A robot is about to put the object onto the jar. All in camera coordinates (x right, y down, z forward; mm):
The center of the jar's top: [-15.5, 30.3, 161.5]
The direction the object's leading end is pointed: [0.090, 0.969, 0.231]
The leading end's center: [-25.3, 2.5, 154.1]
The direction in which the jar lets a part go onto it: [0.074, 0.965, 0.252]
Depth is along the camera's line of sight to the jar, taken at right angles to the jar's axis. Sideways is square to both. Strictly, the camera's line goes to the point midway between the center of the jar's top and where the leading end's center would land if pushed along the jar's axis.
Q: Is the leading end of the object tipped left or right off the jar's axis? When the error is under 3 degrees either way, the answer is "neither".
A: neither
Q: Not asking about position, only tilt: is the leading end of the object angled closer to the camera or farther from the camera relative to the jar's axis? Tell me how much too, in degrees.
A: Closer, 1 degree
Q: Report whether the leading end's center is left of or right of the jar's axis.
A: Left
